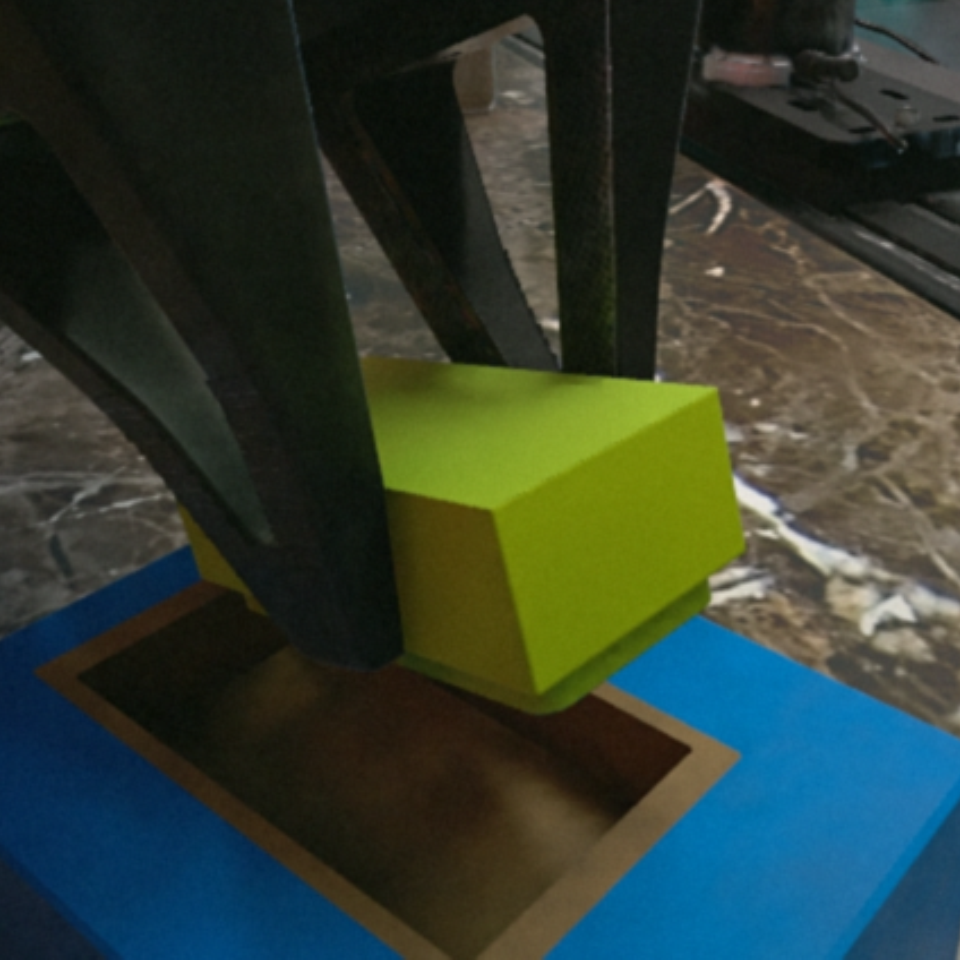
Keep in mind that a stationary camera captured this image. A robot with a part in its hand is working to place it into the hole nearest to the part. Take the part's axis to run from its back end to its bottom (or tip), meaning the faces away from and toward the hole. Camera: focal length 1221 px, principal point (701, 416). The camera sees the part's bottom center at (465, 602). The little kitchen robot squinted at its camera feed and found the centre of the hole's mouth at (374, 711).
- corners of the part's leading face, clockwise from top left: (239, 608), (407, 521), (724, 597), (549, 724)
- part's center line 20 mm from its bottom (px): (423, 445)
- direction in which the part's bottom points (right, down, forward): [0.17, 0.93, 0.32]
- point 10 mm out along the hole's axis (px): (364, 645)
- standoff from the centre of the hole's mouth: 13 mm
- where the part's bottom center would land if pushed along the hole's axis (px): (473, 686)
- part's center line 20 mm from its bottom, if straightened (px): (451, 456)
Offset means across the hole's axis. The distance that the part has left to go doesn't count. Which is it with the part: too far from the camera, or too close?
Too far from the camera, 1 mm.
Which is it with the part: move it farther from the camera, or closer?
Move it closer to the camera, 1 mm.
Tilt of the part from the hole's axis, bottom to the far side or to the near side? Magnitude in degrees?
near side, 12°
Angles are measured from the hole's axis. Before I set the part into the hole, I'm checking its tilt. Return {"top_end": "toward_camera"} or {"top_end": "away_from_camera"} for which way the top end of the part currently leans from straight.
{"top_end": "away_from_camera"}
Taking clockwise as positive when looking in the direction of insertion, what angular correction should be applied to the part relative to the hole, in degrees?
-3°
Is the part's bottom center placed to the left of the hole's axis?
no
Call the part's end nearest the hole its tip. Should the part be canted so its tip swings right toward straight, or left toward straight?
Left
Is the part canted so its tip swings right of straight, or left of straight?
Right
